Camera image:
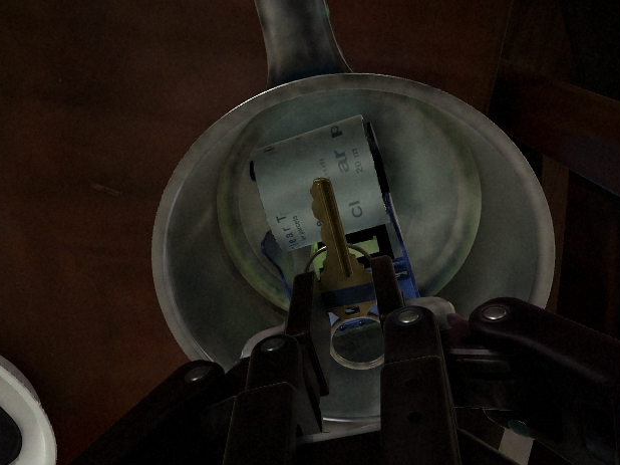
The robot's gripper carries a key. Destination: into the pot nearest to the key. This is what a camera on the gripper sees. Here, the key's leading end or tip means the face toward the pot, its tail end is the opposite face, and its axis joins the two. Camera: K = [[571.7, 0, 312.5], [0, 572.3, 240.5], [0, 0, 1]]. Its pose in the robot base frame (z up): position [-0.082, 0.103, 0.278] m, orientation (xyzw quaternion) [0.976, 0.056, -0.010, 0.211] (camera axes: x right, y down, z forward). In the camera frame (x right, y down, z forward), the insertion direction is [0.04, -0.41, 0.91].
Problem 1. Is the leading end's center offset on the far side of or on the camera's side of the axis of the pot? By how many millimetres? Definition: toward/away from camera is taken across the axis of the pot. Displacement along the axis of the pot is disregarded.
camera's side, 9.3 mm

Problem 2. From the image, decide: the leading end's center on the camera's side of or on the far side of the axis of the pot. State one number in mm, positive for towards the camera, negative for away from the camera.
9.3

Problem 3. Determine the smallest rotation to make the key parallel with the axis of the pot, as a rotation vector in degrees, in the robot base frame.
[-3, -2, 0]

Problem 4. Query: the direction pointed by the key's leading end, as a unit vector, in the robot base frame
[-0.03, 0.04, -1.00]

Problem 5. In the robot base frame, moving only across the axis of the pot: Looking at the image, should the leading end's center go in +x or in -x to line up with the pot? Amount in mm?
+x, 1.2 mm

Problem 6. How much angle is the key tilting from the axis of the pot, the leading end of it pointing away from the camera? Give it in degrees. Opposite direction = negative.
-3

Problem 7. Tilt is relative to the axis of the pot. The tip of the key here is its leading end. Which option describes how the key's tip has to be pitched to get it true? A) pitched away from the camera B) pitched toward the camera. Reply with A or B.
A
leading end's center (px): (351, 306)
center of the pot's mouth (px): (349, 279)
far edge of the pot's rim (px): (354, 427)
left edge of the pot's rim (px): (162, 284)
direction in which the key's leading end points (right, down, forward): [0.02, -0.45, 0.89]
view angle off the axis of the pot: 28°
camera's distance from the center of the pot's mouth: 22.1 cm
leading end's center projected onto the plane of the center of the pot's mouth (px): (349, 257)
